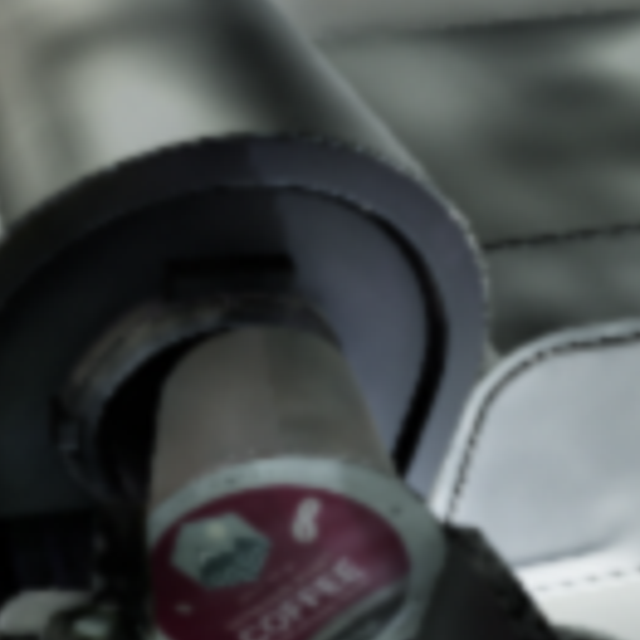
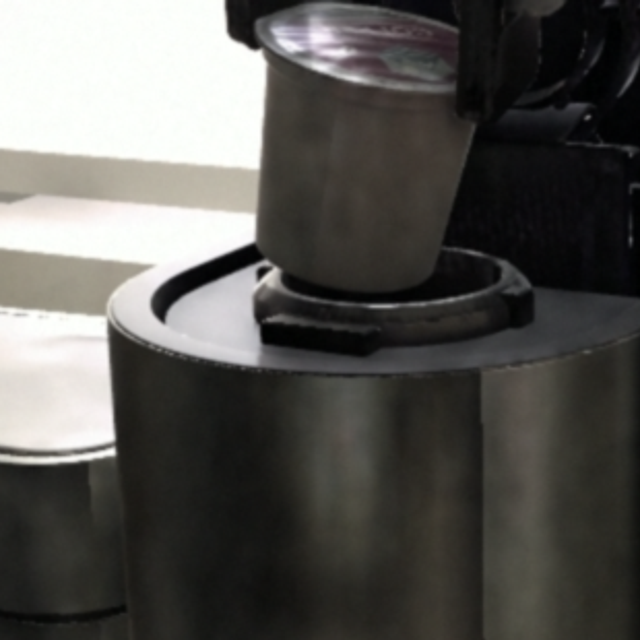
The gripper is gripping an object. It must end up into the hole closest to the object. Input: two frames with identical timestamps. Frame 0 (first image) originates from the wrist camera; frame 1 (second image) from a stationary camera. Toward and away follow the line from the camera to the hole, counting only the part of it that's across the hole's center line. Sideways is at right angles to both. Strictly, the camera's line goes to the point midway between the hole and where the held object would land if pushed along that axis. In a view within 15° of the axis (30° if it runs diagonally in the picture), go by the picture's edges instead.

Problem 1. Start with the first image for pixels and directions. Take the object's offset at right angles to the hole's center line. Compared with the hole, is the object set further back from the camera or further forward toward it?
Further forward

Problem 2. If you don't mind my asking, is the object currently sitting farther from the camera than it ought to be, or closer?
closer

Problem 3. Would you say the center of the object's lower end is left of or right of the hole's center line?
right

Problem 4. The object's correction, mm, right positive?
-9.4 mm

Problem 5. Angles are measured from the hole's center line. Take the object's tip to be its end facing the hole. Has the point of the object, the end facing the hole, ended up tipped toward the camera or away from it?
Away from it

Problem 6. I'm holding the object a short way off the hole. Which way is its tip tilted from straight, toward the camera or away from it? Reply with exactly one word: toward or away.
away

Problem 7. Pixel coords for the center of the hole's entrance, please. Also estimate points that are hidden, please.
(211, 424)

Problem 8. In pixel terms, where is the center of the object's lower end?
(259, 408)

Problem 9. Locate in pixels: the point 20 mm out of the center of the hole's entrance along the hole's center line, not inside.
(243, 497)

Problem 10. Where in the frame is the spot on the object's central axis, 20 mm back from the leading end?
(269, 477)

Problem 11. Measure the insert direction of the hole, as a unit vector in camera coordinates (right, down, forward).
[-0.23, -0.66, 0.72]

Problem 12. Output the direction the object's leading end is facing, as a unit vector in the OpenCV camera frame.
[0.02, -0.61, 0.79]

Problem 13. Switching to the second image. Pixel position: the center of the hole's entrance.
(391, 274)

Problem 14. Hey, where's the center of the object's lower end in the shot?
(344, 253)

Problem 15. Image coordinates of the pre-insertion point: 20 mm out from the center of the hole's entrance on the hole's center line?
(389, 179)

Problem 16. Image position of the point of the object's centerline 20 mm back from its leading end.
(360, 163)

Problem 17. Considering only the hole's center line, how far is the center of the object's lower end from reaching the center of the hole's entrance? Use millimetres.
5.7 mm

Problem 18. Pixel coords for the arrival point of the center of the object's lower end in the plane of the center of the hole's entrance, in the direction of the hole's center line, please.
(345, 280)

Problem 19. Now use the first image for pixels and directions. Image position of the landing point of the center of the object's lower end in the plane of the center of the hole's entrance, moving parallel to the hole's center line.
(249, 388)

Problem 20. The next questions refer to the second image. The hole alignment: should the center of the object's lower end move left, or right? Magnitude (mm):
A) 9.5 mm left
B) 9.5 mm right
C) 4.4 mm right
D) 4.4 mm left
B

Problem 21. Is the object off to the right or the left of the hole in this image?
The left
